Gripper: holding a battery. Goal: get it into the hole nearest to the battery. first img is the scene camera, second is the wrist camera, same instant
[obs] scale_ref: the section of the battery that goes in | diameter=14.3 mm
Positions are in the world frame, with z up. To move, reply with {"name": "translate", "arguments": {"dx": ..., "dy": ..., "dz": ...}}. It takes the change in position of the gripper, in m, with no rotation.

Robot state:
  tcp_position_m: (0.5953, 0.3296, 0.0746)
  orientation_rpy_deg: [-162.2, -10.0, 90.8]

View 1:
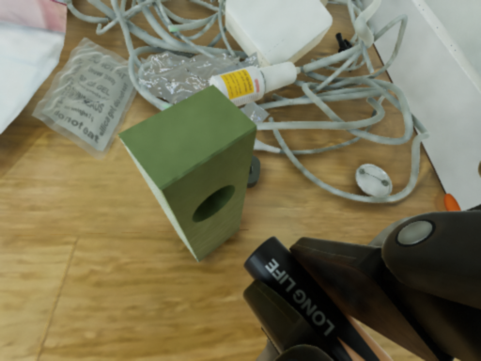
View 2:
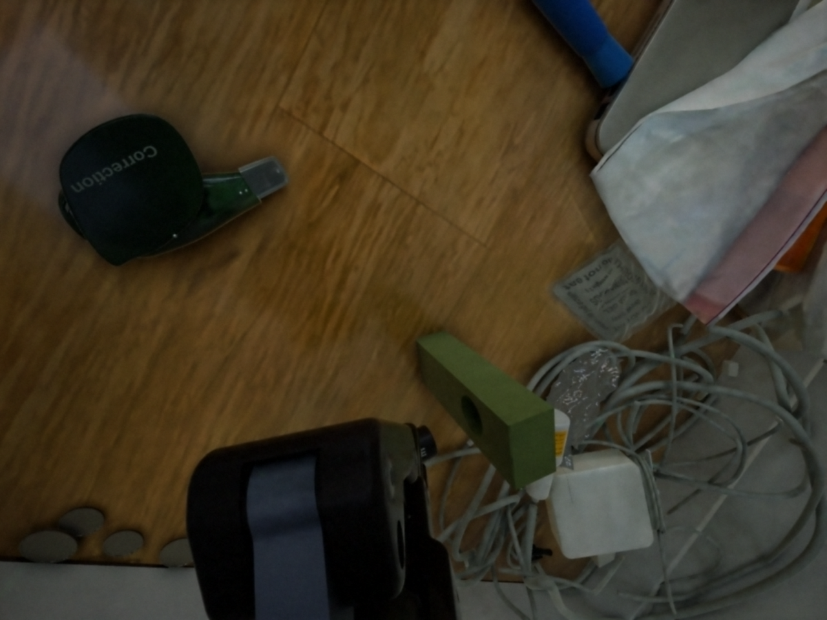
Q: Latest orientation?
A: [-162.2, -10.0, 90.8]
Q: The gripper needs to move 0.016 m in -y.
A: {"name": "translate", "arguments": {"dx": 0.0000, "dy": -0.0160, "dz": 0.0000}}
